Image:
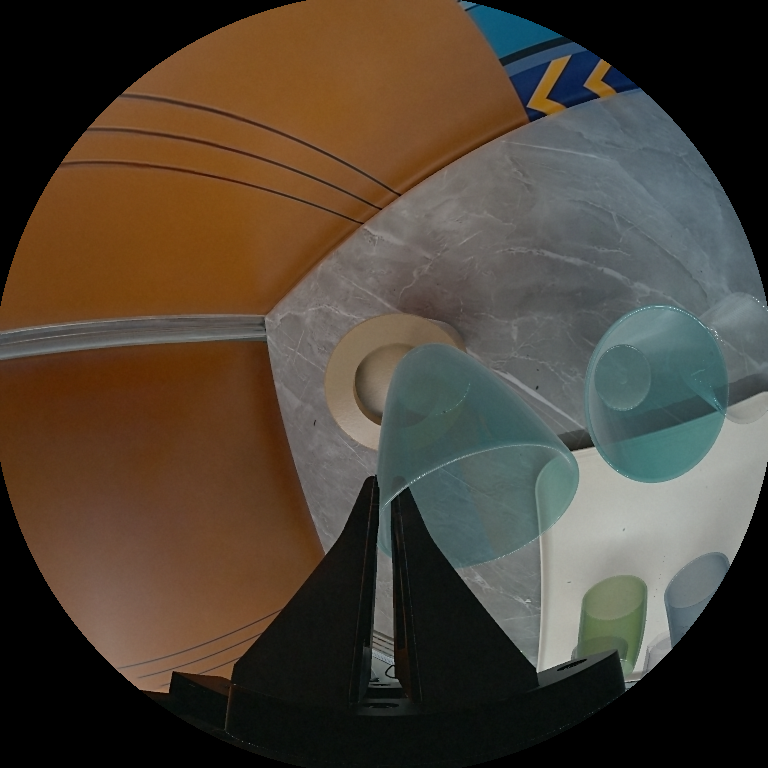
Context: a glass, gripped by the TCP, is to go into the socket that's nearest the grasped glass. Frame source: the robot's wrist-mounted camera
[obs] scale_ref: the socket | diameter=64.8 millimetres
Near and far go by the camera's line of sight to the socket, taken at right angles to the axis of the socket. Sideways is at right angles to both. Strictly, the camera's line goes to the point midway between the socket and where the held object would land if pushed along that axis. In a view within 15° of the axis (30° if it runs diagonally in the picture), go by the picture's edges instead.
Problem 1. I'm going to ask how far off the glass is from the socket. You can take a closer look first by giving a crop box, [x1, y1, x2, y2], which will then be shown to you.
[290, 220, 620, 550]
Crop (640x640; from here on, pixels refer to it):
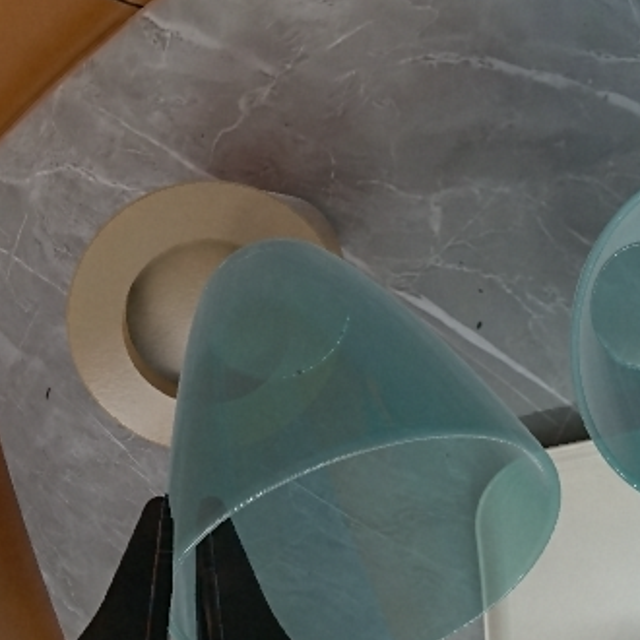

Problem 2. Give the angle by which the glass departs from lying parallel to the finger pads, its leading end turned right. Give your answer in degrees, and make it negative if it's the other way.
-1

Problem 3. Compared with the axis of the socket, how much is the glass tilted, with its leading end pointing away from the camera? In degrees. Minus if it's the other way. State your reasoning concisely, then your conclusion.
If it were straight, the glass would be seen about 18° from end-on
It's seen about 29° from end-on
Its back end leans 29 - 18 = 11° farther from the camera, so its leading end points closer to the camera
Final answer: -11

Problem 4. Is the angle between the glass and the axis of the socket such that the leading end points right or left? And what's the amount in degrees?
6° right

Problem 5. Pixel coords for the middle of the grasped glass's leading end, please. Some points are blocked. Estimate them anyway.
[276, 311]

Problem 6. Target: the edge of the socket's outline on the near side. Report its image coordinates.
[166, 249]

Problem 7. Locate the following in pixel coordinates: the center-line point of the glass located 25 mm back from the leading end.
[290, 347]

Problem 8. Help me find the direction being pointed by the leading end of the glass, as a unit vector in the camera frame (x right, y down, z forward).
[-0.02, -0.46, 0.89]

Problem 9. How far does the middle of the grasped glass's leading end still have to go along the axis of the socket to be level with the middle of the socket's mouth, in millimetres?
Unclear from this far: about 0 to 18 mm. A closer look would settle it.

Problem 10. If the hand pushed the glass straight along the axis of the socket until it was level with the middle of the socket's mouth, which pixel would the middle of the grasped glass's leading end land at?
[271, 305]

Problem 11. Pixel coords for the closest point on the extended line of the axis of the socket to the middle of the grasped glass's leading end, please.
[210, 332]
